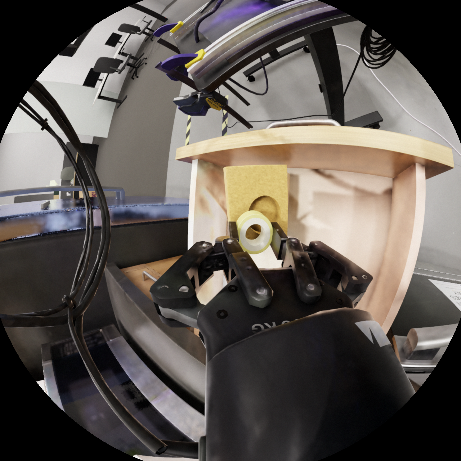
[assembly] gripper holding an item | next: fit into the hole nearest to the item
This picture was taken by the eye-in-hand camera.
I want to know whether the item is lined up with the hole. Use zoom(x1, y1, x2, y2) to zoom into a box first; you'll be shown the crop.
zoom(200, 170, 310, 280)
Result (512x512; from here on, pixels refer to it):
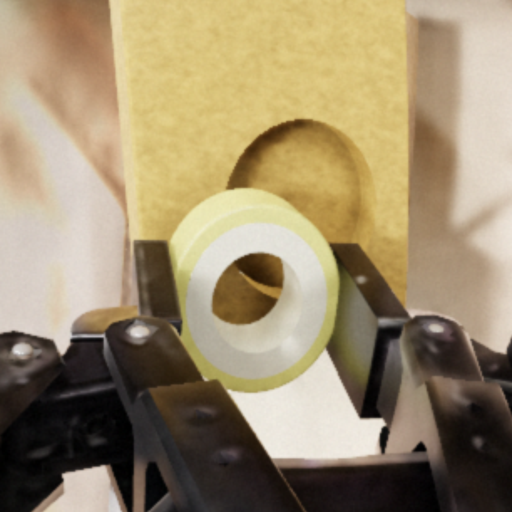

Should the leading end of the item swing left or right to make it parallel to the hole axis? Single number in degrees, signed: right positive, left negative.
-4

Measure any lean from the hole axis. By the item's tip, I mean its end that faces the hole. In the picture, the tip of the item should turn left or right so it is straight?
left

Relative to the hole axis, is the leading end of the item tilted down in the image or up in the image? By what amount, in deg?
1° up

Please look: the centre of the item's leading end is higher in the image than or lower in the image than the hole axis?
lower
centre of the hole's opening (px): (301, 212)
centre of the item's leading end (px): (242, 279)
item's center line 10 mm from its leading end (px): (251, 294)
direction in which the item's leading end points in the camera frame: [-0.06, -0.33, 0.94]
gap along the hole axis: 11.0 mm
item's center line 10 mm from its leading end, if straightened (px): (254, 294)
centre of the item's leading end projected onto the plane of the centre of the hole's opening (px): (230, 264)
